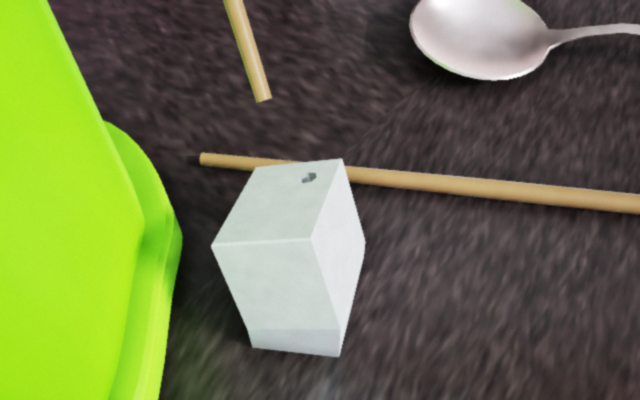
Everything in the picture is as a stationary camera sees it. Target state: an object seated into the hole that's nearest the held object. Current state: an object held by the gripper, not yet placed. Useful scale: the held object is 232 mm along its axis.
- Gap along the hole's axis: 24.3 mm
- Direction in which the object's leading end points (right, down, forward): [0.29, 0.95, 0.14]
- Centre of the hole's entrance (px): (307, 177)
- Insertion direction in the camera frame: [0.25, 0.81, 0.53]
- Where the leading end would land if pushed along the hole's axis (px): (289, 174)
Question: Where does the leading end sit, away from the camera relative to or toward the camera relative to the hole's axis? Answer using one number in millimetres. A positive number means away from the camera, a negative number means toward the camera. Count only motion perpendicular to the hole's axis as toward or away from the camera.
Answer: 5.0
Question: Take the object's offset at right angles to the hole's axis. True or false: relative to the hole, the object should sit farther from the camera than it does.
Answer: False
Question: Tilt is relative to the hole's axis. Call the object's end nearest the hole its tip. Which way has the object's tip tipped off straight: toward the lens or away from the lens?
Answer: Toward the lens, by 24°.
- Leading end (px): (264, 100)
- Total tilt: 24°
